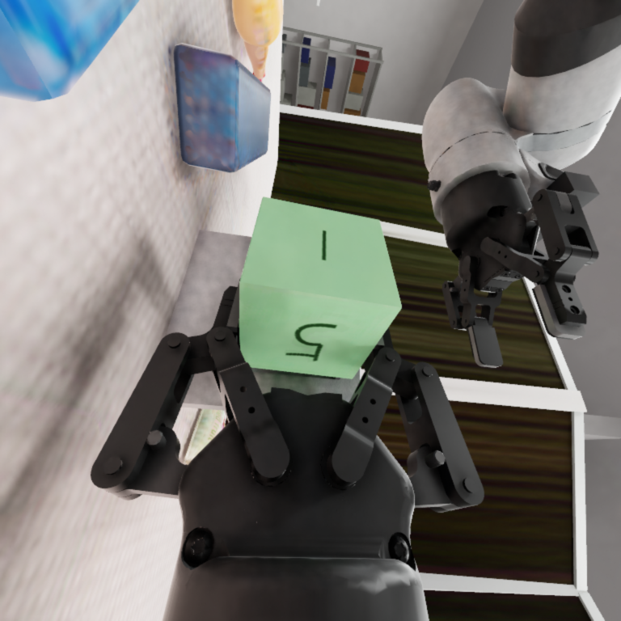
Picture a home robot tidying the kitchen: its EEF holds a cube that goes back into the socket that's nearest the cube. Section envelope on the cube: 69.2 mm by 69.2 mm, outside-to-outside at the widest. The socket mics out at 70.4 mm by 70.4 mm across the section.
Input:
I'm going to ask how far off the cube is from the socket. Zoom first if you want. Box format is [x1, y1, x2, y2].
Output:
[180, 230, 400, 450]
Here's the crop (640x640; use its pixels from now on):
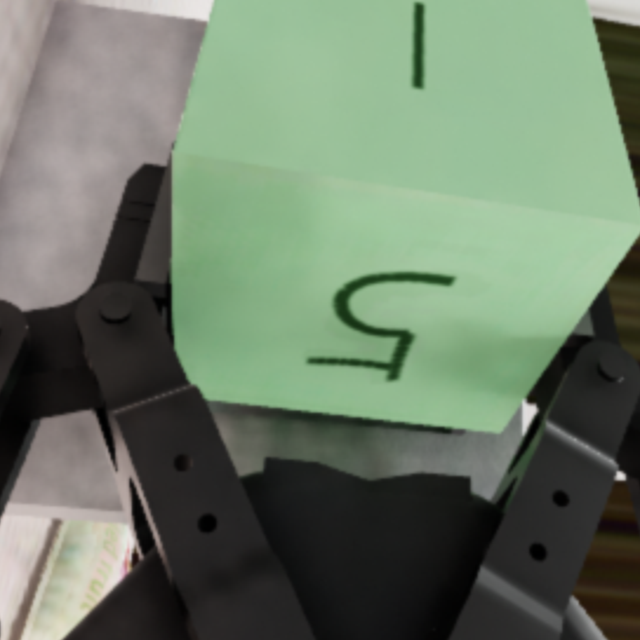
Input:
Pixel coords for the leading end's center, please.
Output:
(347, 282)
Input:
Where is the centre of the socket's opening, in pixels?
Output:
(327, 280)
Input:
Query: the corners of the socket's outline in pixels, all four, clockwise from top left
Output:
(205, 144), (467, 176), (464, 435), (156, 407)
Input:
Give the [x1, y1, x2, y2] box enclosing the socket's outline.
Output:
[156, 144, 467, 435]
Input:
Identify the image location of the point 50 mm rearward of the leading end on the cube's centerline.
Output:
(393, 125)
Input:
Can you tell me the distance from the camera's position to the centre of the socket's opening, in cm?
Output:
20.0 cm
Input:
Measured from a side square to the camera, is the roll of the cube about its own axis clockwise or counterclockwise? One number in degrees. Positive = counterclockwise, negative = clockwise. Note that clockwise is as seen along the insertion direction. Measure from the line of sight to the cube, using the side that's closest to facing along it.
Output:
10.2
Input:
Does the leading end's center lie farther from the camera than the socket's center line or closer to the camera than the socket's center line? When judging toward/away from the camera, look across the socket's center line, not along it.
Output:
Closer
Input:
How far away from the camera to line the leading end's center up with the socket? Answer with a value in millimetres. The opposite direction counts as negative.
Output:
4
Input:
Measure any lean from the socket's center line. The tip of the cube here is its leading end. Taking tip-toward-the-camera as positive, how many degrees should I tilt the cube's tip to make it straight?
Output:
-13.8 degrees
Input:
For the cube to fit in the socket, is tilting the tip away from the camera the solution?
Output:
Yes
